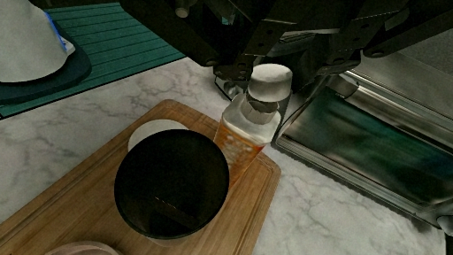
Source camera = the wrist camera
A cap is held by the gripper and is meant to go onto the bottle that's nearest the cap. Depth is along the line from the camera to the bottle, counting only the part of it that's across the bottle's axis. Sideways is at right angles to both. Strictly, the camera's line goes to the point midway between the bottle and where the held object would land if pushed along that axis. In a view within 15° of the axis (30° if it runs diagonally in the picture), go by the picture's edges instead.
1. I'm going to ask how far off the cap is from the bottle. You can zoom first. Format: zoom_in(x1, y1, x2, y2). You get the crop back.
zoom_in(220, 40, 320, 140)
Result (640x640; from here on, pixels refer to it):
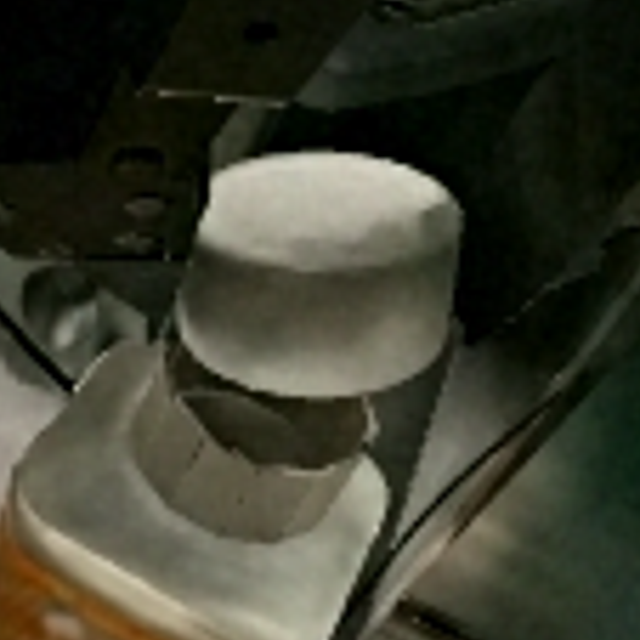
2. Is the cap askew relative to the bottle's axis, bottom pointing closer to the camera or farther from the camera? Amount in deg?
closer, 2°
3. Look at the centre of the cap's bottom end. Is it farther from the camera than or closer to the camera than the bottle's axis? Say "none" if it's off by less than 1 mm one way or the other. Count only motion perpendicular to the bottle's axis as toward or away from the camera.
farther
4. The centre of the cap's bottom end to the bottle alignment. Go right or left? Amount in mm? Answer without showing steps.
left, 0.4 mm
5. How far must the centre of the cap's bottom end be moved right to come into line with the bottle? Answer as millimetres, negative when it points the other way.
-0.4
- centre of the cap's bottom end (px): (309, 327)
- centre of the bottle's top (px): (271, 390)
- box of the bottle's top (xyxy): [164, 311, 377, 477]
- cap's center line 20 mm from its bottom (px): (321, 210)
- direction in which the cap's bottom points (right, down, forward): [0.06, 0.74, 0.67]
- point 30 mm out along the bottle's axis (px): (353, 244)
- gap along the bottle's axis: 8.6 mm
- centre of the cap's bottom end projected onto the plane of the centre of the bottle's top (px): (287, 365)
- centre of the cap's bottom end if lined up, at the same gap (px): (292, 352)
